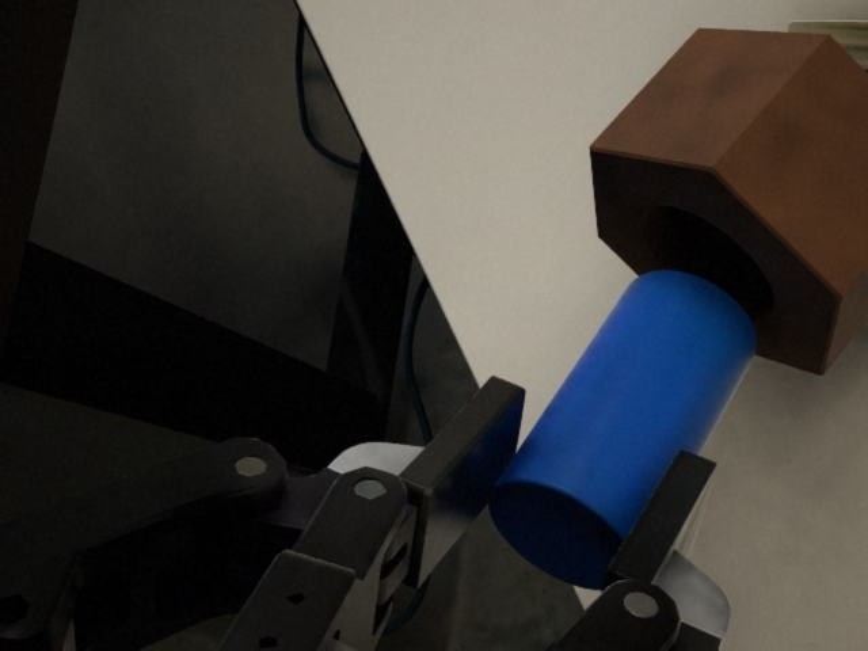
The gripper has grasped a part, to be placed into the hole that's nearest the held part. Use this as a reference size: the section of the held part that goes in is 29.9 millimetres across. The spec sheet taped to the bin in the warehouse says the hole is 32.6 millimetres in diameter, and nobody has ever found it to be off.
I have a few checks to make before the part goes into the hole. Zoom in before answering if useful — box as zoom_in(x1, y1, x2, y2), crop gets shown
zoom_in(338, 80, 868, 610)
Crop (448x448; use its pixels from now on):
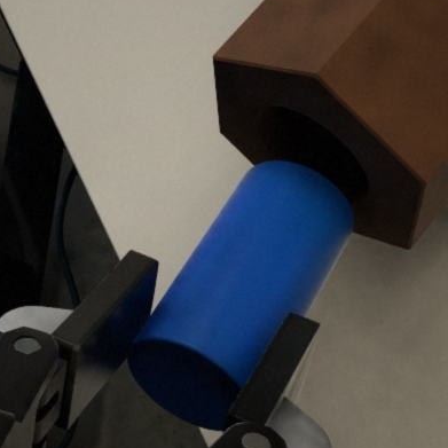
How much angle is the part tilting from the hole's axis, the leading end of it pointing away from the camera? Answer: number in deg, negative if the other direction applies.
19
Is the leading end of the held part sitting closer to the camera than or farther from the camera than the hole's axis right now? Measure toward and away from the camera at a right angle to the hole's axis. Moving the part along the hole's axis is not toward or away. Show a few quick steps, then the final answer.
Leading end at (296, 206), hole at (310, 155)
Gap along the axis ≈ 8.9 mm
Pushed straight in, it lands at (318, 180)
Its miss has a component of 15.2 px farther from the camera
Scale that way ≈ 1.72 px/mm
Offset = 15.2 / 1.72 = 8.8 mm
Answer: Farther
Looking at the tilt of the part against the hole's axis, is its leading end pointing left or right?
Left
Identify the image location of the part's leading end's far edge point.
(273, 236)
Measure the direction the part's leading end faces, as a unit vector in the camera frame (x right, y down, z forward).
[0.51, -0.66, 0.56]
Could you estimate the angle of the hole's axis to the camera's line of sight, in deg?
65°
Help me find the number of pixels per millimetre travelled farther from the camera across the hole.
1.8
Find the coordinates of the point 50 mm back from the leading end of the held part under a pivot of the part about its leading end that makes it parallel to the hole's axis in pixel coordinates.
(167, 358)
